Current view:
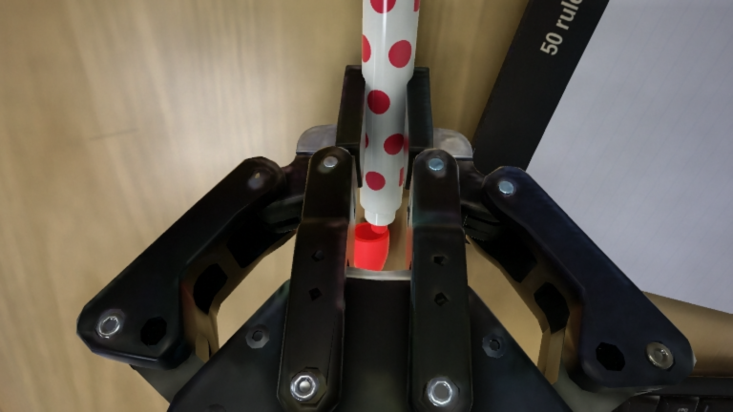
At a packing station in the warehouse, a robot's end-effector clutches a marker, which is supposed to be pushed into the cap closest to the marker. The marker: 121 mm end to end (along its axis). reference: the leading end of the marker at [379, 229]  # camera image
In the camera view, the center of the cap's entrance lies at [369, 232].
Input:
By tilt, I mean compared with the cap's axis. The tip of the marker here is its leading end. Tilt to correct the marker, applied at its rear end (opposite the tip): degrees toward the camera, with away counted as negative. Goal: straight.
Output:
-10°
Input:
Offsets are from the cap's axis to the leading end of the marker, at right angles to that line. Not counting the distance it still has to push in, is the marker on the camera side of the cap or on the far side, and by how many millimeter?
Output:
On the camera side, 2.5 mm.
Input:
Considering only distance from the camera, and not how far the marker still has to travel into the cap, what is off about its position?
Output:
It is too close to the camera
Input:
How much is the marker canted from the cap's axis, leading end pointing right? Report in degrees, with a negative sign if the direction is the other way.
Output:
-1
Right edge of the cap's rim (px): [384, 232]
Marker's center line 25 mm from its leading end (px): [381, 181]
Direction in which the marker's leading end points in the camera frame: [-0.02, 0.80, 0.61]
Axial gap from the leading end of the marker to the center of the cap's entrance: 2.6 mm
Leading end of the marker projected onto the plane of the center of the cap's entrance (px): [379, 235]
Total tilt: 10 deg
